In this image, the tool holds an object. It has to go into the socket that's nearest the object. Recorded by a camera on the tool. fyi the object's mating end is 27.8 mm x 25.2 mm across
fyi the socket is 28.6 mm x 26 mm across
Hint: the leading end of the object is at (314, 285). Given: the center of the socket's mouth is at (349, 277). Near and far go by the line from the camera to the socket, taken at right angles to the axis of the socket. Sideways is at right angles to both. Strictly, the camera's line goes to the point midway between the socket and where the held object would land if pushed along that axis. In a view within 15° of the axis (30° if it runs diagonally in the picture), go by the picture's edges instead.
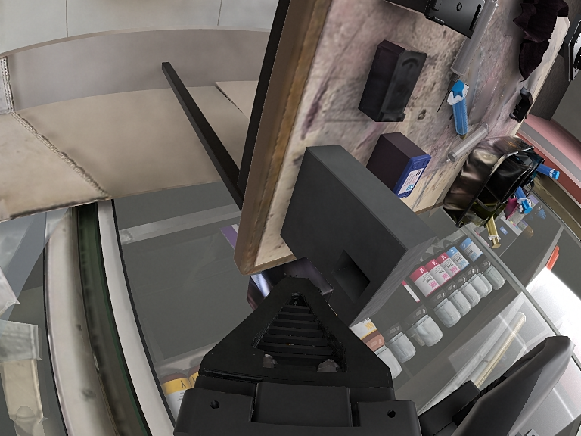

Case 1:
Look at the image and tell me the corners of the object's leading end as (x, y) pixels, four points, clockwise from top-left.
(306, 256), (334, 288), (322, 314), (297, 282)
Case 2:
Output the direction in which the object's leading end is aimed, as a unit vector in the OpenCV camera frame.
[0.82, -0.19, 0.54]
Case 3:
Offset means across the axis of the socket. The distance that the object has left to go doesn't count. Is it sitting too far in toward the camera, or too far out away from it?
Too far in toward the camera
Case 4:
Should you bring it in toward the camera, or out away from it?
Out away from it
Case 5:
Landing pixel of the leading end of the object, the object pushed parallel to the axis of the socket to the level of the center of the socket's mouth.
(350, 271)
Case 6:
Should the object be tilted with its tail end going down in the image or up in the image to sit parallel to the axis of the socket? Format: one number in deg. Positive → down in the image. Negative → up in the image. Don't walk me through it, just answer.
-0.8
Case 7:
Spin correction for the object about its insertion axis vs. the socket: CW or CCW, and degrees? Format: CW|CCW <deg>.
CW 5.4
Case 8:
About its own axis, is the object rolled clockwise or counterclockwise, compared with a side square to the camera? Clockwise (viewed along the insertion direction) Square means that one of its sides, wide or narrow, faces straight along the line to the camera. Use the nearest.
counterclockwise
